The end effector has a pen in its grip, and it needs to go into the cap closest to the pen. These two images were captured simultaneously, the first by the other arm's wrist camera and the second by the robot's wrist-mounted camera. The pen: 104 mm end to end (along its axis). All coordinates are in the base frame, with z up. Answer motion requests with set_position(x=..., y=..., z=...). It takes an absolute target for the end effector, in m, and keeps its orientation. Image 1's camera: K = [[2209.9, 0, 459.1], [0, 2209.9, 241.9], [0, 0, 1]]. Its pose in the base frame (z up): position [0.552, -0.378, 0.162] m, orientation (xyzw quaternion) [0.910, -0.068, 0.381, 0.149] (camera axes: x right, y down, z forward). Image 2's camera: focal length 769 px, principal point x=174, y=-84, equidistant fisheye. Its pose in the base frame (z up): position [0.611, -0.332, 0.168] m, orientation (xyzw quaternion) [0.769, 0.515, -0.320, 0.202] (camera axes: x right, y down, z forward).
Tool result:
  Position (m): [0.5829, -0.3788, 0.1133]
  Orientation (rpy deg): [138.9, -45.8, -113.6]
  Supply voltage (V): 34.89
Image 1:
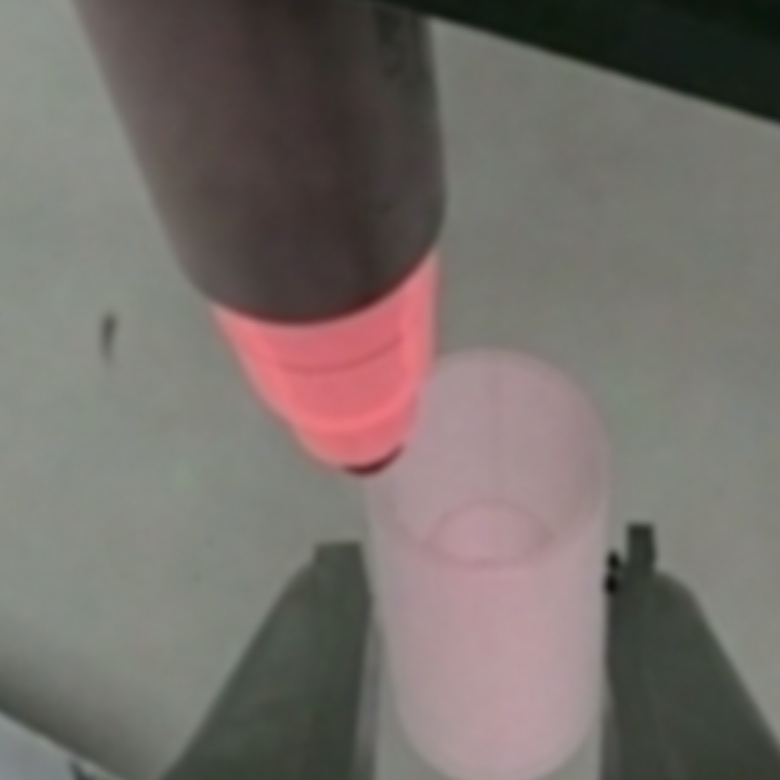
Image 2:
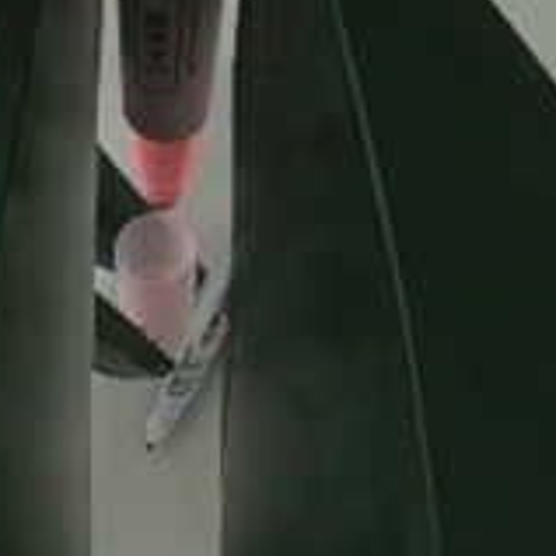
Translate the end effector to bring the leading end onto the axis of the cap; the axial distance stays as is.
set_position(x=0.5873, y=-0.3779, z=0.1167)
